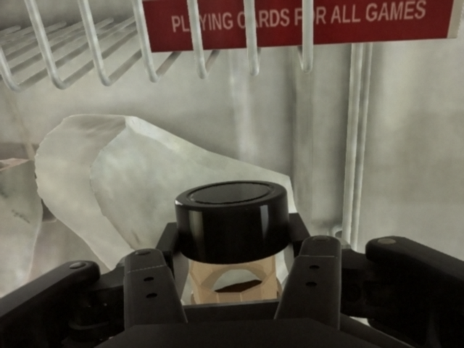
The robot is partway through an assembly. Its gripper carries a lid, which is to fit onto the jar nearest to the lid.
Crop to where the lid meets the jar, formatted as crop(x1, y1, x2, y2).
crop(90, 148, 290, 348)
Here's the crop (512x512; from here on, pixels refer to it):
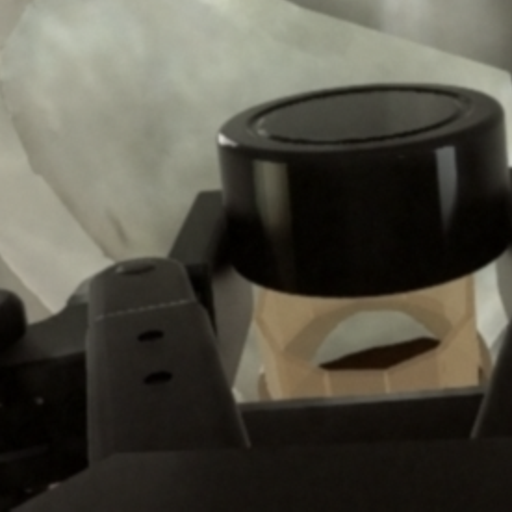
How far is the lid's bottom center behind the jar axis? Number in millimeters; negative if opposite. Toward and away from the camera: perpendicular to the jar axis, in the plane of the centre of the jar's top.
-8
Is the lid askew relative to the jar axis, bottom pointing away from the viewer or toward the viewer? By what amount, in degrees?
17 deg toward
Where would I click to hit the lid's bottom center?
(371, 240)
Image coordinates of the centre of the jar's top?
(365, 294)
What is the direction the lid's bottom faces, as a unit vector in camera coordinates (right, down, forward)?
[0.09, 0.98, 0.19]
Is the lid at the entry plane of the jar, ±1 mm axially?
no
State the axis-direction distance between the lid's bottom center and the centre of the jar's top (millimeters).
17
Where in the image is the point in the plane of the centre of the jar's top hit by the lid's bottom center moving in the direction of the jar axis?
(380, 324)
